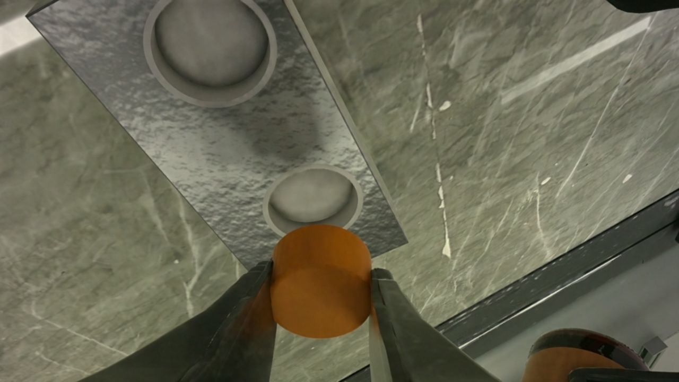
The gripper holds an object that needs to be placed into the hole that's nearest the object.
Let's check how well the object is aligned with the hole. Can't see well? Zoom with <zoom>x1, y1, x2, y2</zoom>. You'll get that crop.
<zoom>180, 100, 430, 350</zoom>
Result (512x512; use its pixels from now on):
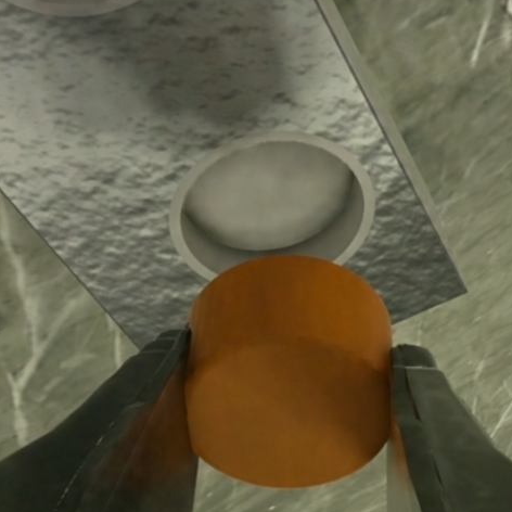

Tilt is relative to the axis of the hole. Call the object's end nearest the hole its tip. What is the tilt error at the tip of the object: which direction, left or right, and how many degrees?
Right, 8°

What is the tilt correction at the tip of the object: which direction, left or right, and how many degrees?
Left, 8°

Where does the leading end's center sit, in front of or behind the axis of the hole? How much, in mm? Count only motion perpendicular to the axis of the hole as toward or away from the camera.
7.8 mm in front

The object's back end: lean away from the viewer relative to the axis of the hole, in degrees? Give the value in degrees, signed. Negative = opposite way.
-5

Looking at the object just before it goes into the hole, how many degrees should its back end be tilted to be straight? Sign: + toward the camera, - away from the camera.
-5°

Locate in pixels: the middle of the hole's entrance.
(273, 216)

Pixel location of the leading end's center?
(289, 336)

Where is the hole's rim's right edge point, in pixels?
(364, 198)

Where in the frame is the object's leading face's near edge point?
(274, 255)

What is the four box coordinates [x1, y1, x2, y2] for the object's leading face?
[186, 255, 391, 408]

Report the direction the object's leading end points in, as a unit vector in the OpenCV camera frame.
[-0.01, -0.56, 0.83]

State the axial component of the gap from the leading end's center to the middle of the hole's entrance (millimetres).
35.1

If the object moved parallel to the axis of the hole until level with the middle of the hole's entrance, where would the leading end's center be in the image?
(260, 181)

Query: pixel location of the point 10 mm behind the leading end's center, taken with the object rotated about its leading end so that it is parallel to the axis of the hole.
(299, 391)
